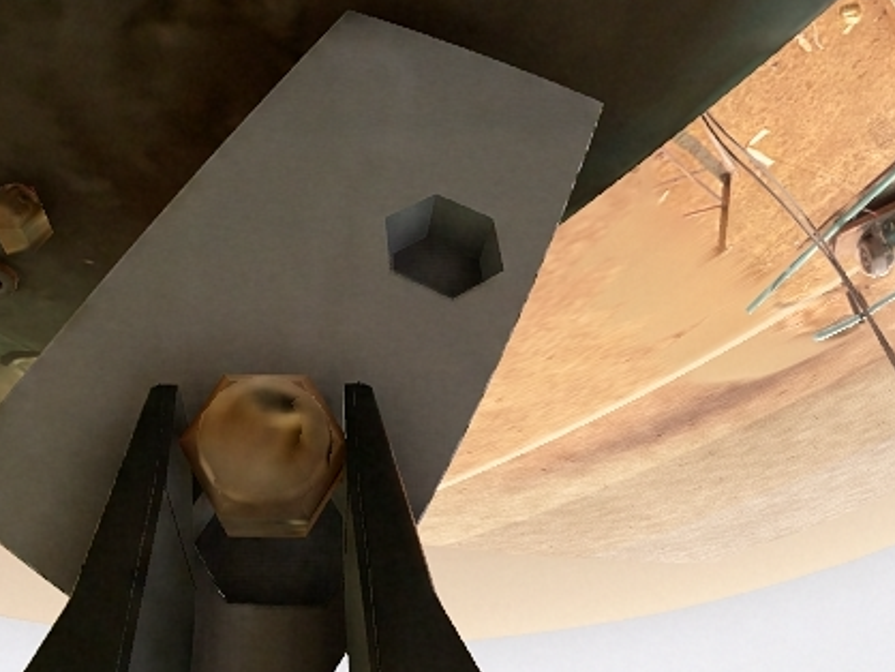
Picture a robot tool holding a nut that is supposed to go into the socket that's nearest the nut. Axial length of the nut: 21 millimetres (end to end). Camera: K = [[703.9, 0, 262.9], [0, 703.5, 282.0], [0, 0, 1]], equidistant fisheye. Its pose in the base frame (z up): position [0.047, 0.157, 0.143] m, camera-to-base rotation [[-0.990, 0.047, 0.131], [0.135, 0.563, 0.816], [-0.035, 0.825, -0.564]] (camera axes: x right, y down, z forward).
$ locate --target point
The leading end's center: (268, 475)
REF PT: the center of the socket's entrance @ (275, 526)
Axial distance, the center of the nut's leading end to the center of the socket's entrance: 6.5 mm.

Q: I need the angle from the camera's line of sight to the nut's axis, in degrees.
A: 14°
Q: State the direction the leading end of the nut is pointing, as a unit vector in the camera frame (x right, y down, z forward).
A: [0.04, 0.49, 0.87]
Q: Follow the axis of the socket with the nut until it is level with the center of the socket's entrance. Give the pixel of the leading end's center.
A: (270, 490)
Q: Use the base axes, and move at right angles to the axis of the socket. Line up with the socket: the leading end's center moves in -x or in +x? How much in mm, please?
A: -x, 0.9 mm
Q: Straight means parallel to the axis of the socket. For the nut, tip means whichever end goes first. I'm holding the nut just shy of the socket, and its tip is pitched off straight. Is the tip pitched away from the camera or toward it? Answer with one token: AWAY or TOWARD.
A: AWAY
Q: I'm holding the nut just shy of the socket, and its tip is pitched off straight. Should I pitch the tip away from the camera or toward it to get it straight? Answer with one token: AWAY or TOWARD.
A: TOWARD
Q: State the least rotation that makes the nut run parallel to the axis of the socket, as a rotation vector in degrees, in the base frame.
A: [5, 0, 0]
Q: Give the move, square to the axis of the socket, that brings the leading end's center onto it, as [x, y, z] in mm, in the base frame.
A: [-0.9, 0.1, 5.2]
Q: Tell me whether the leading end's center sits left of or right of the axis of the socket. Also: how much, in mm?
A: Left, 0.2 mm
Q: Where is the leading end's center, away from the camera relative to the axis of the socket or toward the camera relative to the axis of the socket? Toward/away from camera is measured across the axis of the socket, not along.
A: Away
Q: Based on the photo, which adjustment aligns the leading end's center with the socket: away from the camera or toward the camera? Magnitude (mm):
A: Toward, 5.3 mm
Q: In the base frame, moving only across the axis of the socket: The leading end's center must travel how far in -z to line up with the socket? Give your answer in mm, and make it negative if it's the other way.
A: -5.2
